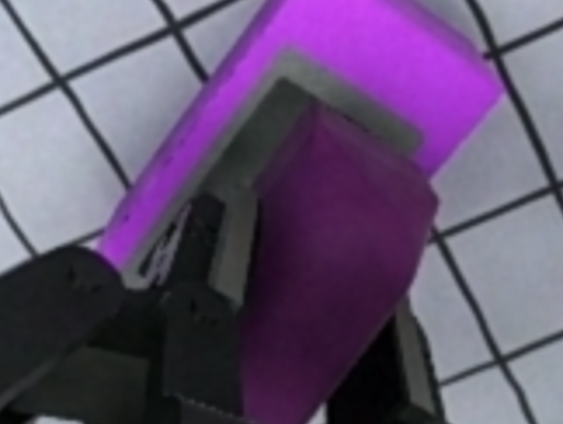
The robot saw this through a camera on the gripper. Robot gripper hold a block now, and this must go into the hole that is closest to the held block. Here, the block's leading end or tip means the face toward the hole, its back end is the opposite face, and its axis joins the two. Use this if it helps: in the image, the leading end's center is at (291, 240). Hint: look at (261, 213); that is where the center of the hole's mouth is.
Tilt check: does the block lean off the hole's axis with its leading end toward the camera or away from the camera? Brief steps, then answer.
Leading end at (291, 240)
30 mm back along its center line: (299, 316)
If it were straight, that would be at (287, 330)
The difference has a component of 14.3 px toward the camera
At about 4.46 px/mm, that's 14.3 / 4.46 = 3.2 mm
Its back end leans asin(3.2 / 30) = 6° that way, so its leading end points away from the camera
Answer: Away
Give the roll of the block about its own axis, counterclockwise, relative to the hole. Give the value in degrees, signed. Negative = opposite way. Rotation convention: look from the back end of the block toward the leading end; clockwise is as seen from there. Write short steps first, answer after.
Across its leading end, its midline runs from (235, 205) to (346, 273)
Matched to the hole, that would run from (236, 204) to (346, 274)
So it's rolled about 1° counterclockwise
Answer: +1
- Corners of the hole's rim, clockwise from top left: (282, 72), (398, 150), (242, 337), (132, 271)
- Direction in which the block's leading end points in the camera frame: [-0.06, -0.18, 0.98]
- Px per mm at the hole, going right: 4.2
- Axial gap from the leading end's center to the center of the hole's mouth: 7.9 mm
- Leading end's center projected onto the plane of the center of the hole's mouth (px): (292, 221)
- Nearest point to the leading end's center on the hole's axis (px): (258, 231)
